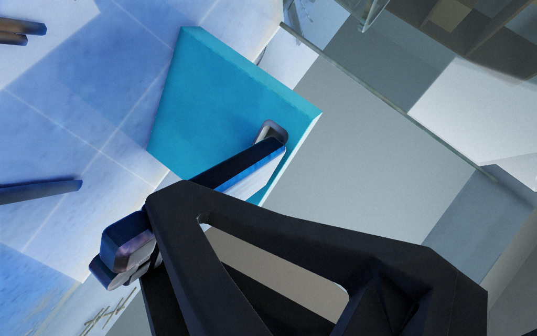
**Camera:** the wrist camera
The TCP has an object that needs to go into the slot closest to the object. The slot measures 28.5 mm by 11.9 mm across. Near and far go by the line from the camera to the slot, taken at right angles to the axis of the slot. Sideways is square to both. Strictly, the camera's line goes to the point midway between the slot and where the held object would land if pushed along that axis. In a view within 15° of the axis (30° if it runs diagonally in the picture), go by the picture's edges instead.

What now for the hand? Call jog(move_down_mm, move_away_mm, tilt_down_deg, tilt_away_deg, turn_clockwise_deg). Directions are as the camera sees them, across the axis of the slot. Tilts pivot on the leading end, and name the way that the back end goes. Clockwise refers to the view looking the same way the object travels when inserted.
jog(-4.8, 1.7, 4, -5, 0)
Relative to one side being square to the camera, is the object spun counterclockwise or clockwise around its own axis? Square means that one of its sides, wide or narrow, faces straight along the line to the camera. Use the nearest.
counterclockwise
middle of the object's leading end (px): (269, 160)
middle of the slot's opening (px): (263, 152)
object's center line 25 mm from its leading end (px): (238, 180)
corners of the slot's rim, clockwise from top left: (265, 123), (286, 137), (260, 179), (242, 166)
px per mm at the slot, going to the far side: 1.7
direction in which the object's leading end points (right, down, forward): [0.52, -0.36, 0.77]
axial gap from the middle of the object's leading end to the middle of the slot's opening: 2.6 mm
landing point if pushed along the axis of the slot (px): (271, 158)
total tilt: 6 degrees
